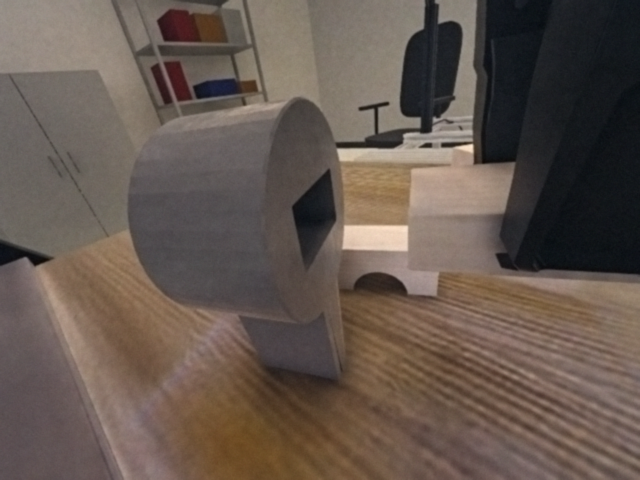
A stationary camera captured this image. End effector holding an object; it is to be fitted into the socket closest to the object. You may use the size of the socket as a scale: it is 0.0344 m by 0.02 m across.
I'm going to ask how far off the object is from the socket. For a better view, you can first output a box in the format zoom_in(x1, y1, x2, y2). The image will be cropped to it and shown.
zoom_in(240, 50, 560, 370)
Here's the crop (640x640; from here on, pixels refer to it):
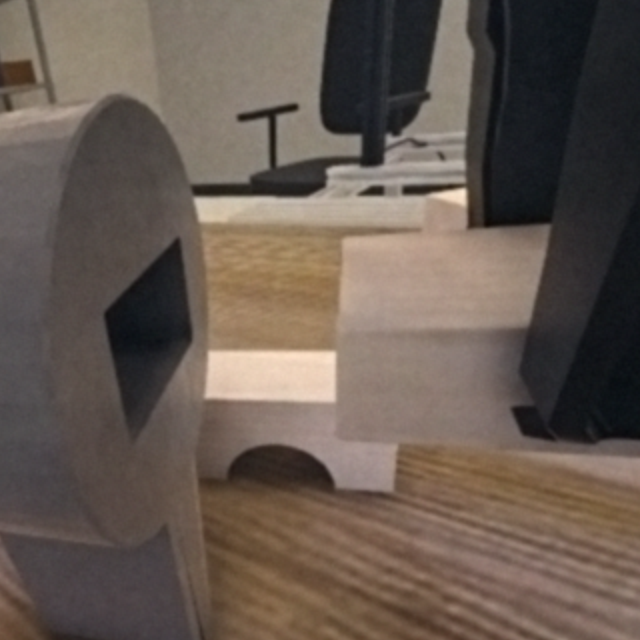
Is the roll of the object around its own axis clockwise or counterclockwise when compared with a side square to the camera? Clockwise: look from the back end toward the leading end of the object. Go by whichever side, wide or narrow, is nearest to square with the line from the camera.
counterclockwise
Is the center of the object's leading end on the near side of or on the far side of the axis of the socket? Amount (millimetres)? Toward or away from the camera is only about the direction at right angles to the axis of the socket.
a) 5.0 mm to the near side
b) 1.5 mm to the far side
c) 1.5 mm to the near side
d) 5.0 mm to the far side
a
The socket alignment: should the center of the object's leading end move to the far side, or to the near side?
far side
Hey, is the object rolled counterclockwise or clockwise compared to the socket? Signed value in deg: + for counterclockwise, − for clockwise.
3
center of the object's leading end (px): x=338, y=327
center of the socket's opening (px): x=158, y=329
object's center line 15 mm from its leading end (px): x=470, y=326
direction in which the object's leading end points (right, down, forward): [-0.94, -0.02, 0.33]
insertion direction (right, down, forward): [-0.94, -0.02, 0.33]
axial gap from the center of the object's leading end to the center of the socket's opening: 26.4 mm
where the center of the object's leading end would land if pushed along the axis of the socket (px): x=147, y=329
